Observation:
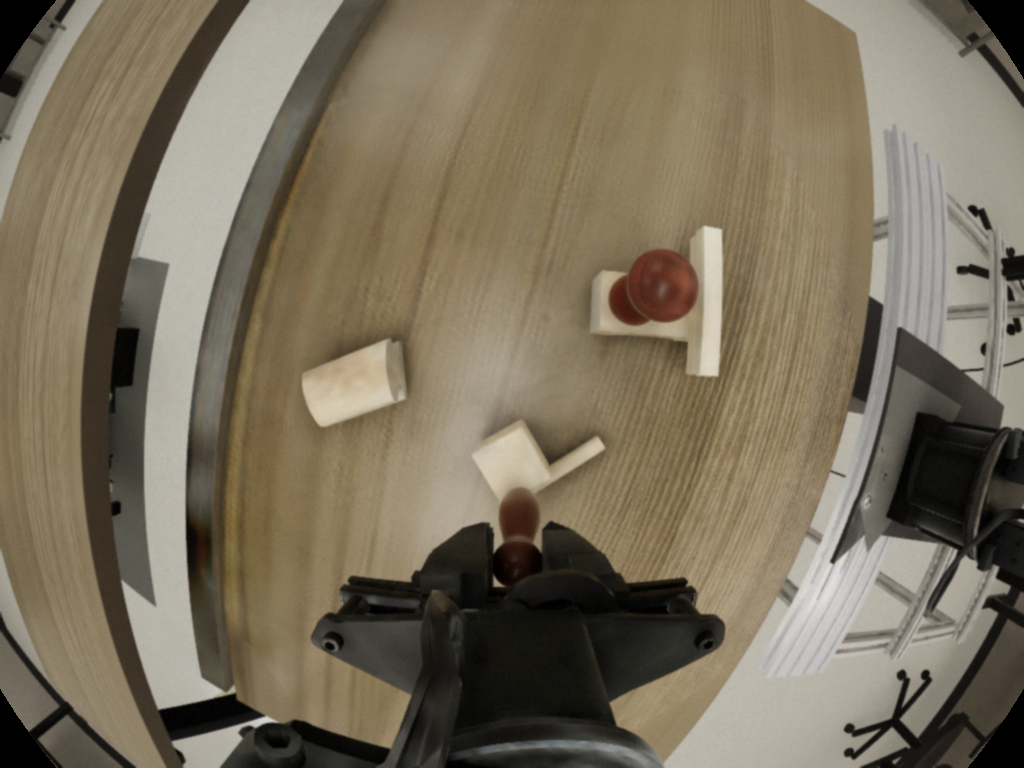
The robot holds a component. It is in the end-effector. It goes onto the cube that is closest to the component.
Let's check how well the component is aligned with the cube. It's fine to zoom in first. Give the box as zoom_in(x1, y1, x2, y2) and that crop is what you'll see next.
zoom_in(390, 390, 630, 630)
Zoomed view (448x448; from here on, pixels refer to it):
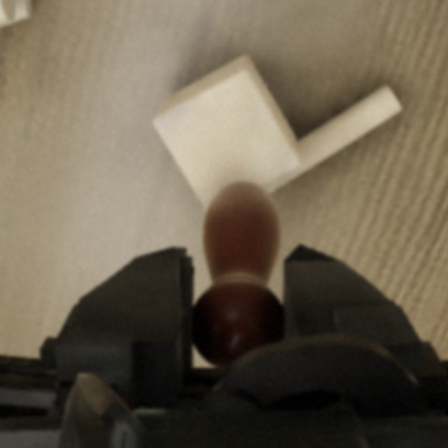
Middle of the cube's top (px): (227, 144)
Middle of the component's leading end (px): (242, 211)
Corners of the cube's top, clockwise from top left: (150, 122), (246, 68), (303, 165), (208, 216)
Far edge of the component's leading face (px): (240, 241)
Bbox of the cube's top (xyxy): [150, 68, 303, 216]
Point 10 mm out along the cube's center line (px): (225, 155)
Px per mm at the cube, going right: 3.8
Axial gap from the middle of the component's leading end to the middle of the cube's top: 3.3 mm
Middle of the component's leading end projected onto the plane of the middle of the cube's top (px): (242, 207)
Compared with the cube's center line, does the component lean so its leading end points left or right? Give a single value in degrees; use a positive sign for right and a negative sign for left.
+0.3
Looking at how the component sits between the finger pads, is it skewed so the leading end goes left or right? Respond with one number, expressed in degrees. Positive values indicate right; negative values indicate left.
+1.5
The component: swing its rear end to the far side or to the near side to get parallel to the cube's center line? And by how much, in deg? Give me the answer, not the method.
Far side, 0.5°
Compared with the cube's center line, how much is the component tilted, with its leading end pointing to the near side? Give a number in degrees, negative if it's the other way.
-0.5
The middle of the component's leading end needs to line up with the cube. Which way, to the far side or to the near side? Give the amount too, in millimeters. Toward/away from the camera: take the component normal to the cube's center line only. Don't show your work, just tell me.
Near side, 17.1 mm
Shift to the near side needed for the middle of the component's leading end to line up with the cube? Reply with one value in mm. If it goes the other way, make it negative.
+17.1
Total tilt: 0.6°
